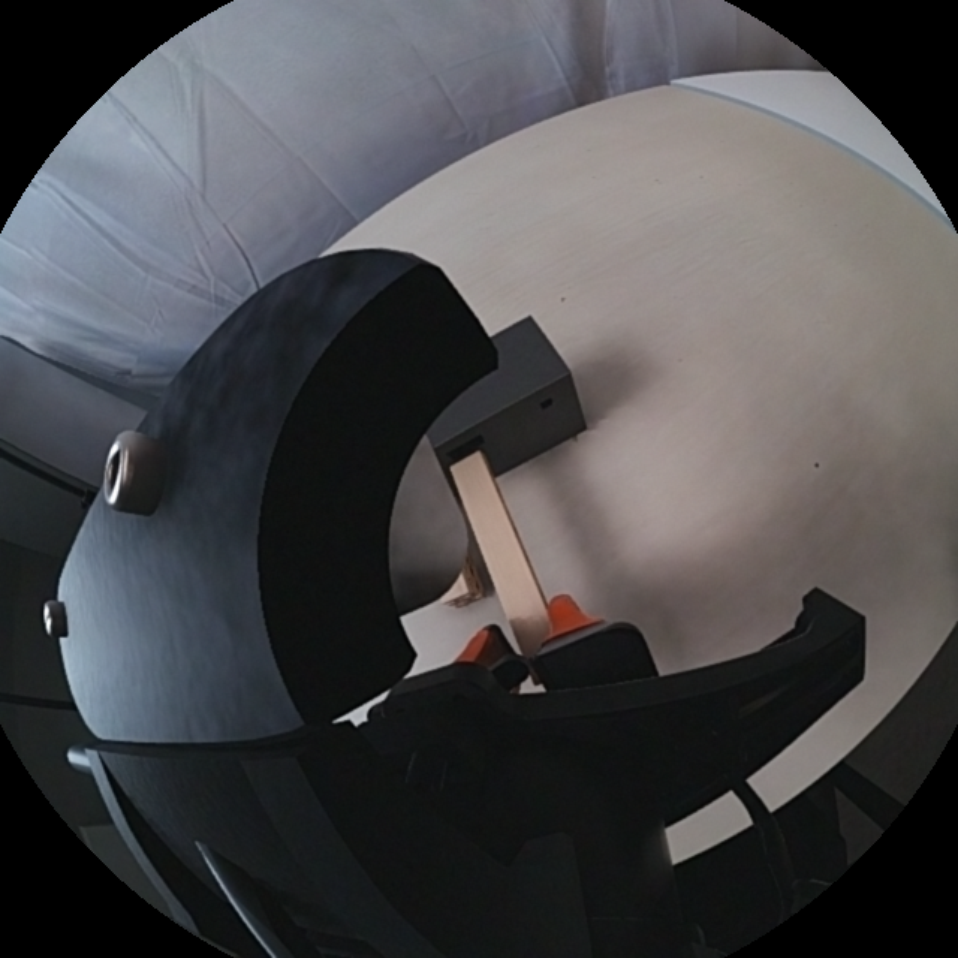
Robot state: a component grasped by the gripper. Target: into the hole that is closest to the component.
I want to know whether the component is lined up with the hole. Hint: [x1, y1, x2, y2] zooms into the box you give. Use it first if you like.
[390, 410, 550, 570]
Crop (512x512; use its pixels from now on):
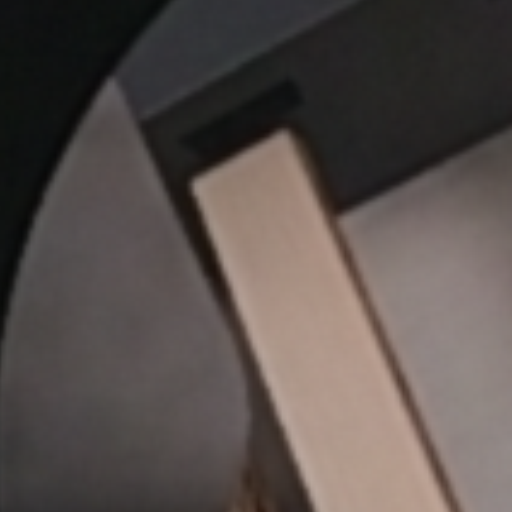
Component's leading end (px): (246, 160)
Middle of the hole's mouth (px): (244, 120)
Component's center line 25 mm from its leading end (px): (304, 304)
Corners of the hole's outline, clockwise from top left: (175, 140), (289, 77), (311, 100), (201, 160)
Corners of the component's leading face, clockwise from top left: (189, 180), (286, 125), (303, 140), (208, 193)
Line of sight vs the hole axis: 58.9°
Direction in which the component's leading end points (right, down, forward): [-0.34, -0.84, 0.43]
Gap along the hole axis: 2.8 mm
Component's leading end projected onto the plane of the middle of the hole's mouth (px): (240, 145)
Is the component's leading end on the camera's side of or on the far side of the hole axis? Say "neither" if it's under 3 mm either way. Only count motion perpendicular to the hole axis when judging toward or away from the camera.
Far side
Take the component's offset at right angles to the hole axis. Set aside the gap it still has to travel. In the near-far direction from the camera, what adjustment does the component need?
Move it nearer the camera.
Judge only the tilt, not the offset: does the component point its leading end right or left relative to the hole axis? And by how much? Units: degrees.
0.0°
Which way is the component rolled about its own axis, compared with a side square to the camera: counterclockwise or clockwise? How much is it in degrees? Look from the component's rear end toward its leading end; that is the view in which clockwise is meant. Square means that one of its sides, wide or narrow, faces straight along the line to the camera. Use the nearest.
15.7° counterclockwise
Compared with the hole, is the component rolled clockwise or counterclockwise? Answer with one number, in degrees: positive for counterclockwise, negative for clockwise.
1.4
